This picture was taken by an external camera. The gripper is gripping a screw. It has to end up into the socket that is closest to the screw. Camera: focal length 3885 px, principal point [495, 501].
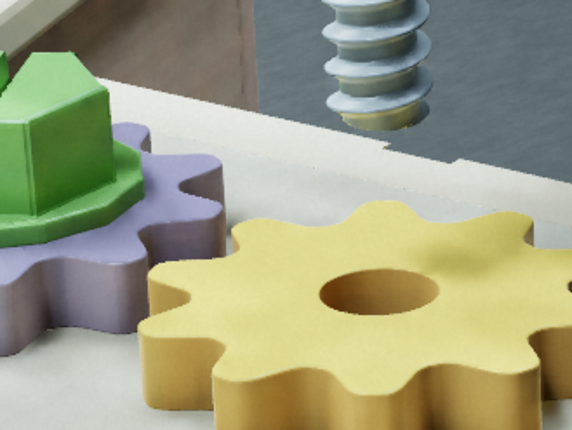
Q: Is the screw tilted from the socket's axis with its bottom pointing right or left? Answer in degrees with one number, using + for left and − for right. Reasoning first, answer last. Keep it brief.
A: Bottom at [380, 115]
10 mm back along its center line: [376, 28]
If it were straight, that would be at [376, 28]
The difference has a component of 0.4 px left
At about 9.27 px/mm, that's 0.4 / 9.27 = 0.0 mm
Its back end leans asin(0.0 / 10) = 0° that way
So: 0
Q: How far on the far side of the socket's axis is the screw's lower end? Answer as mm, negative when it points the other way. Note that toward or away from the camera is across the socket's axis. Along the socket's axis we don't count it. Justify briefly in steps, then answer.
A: Bottom at [380, 115], socket at [379, 290]
Gap along the axis ≈ 20.0 mm
Pushed straight in, it lands at [387, 285]
Its miss has a component of 5.1 px away from the camera
Scale that way ≈ 3.52 px/mm
Offset = 5.1 / 3.52 = 1.4 mm
So: +1.4
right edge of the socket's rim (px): [439, 288]
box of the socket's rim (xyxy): [319, 267, 439, 314]
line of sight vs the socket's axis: 67 deg
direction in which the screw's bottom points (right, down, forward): [0.03, 0.89, 0.45]
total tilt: 1 deg
